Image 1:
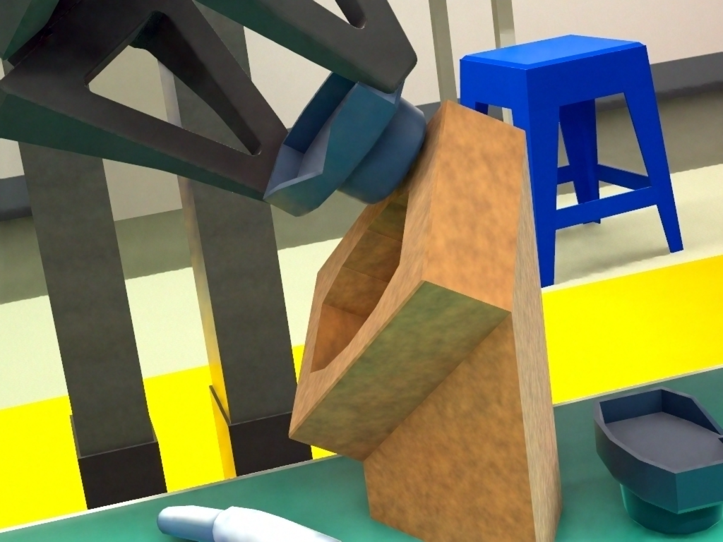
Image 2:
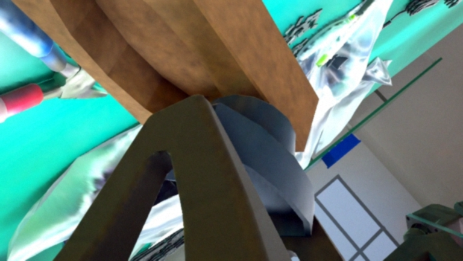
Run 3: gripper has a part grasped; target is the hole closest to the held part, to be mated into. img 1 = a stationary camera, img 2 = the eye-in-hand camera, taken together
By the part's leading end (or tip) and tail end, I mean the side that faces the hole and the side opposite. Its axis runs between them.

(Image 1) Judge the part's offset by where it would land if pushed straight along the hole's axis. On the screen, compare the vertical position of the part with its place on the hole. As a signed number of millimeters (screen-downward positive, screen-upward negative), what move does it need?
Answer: +32 mm
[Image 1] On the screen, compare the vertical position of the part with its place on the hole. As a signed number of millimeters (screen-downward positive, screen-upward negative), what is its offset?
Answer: -32 mm
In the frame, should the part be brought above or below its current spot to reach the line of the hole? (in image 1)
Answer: Below
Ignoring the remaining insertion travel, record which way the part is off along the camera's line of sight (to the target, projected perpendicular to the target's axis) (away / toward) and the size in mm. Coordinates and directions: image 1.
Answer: Toward, 5 mm
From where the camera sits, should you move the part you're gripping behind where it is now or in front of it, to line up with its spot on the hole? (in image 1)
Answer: Behind
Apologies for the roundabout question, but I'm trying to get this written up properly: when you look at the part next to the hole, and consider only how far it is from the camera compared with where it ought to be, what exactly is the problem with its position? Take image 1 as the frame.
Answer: It's too close to the camera
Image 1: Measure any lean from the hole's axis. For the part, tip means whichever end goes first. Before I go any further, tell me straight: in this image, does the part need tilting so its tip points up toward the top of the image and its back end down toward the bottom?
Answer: Yes
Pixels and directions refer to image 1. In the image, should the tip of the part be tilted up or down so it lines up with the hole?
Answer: up
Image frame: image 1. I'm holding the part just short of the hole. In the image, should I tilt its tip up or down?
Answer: Up
